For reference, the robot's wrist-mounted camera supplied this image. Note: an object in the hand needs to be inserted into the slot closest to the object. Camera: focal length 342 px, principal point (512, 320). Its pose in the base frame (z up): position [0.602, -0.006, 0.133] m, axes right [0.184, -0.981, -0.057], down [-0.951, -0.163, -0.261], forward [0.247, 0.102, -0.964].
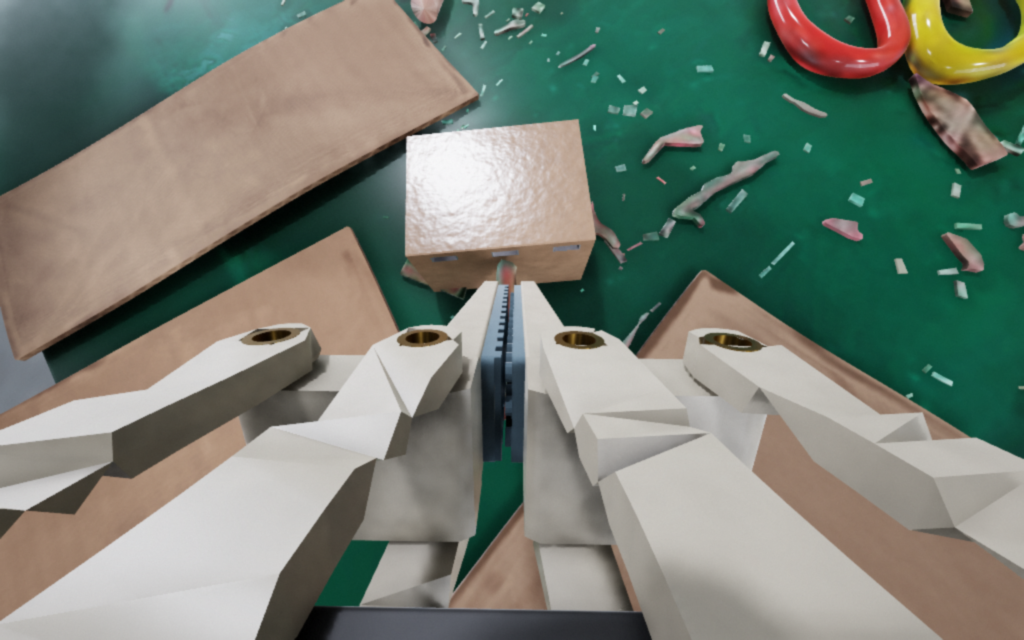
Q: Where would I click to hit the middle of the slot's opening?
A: (505, 253)
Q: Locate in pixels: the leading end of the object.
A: (505, 260)
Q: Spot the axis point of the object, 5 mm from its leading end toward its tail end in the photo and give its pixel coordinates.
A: (506, 274)
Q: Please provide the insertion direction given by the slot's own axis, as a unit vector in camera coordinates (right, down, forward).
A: [-0.07, -0.96, 0.27]
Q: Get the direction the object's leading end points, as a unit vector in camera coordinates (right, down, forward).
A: [-0.05, -0.97, 0.24]
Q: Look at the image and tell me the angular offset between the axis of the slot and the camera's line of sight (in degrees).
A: 63.6°
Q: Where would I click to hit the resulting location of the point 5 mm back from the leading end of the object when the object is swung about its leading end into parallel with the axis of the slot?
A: (506, 274)
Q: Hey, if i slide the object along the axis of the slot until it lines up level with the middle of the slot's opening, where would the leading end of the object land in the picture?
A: (505, 256)
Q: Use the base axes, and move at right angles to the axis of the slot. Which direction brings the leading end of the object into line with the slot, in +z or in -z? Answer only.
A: +z
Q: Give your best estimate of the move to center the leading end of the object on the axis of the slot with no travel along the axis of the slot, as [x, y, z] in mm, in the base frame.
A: [0.0, -0.1, 2.1]
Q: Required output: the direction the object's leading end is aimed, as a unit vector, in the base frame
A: [0.97, 0.23, 0.03]
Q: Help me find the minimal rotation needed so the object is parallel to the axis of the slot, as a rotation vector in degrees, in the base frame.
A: [0, 1, 1]
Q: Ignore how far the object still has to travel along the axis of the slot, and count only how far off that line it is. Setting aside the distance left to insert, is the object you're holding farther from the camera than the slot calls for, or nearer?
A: Farther
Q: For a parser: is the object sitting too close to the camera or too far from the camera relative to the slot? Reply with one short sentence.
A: It is too far from the camera.
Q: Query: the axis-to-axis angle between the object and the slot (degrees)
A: 1.9°
